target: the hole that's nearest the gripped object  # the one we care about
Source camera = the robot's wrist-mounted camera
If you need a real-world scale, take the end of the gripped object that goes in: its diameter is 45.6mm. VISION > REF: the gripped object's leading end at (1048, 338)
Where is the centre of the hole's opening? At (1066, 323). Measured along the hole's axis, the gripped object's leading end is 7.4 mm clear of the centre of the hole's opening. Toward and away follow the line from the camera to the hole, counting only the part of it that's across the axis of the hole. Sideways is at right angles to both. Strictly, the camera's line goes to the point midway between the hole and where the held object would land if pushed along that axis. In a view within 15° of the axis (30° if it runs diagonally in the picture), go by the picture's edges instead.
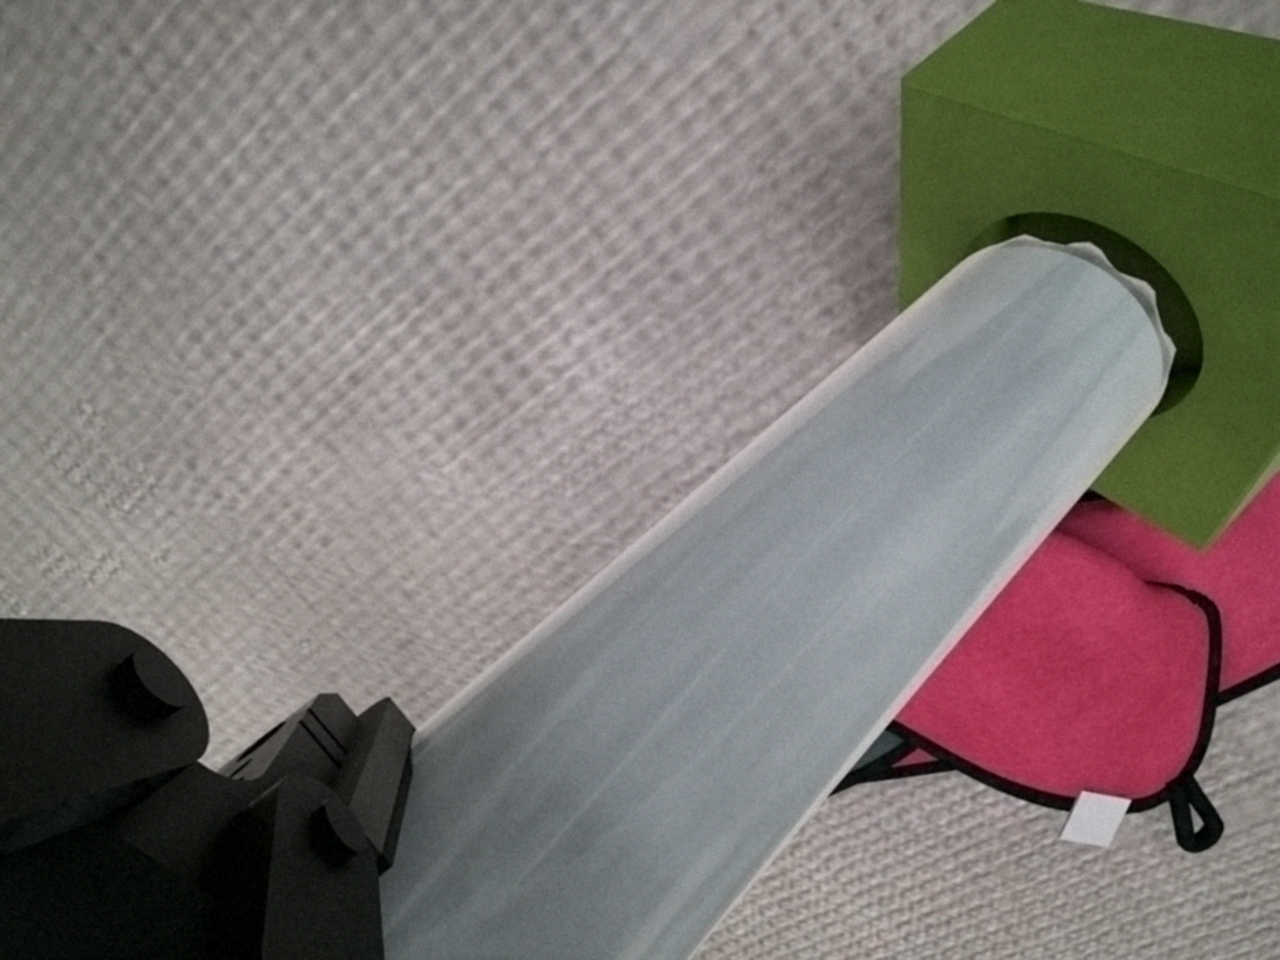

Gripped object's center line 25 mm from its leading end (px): (979, 408)
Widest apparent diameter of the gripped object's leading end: 234 px
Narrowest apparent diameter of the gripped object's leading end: 186 px
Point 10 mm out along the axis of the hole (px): (1034, 353)
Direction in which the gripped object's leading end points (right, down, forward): [0.72, -0.59, 0.37]
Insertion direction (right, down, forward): [0.74, -0.65, 0.18]
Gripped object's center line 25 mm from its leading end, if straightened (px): (965, 417)
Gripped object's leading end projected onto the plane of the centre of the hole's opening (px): (1072, 315)

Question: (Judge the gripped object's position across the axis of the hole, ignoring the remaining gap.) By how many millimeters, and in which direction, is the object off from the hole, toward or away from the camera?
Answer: 3 mm toward the camera

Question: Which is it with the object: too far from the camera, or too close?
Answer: Too close to the camera, 3 mm.

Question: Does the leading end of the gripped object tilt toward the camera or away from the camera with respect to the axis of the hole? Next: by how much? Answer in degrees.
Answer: 11° away

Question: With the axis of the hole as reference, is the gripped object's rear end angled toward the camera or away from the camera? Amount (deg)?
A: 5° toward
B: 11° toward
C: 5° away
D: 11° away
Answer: B
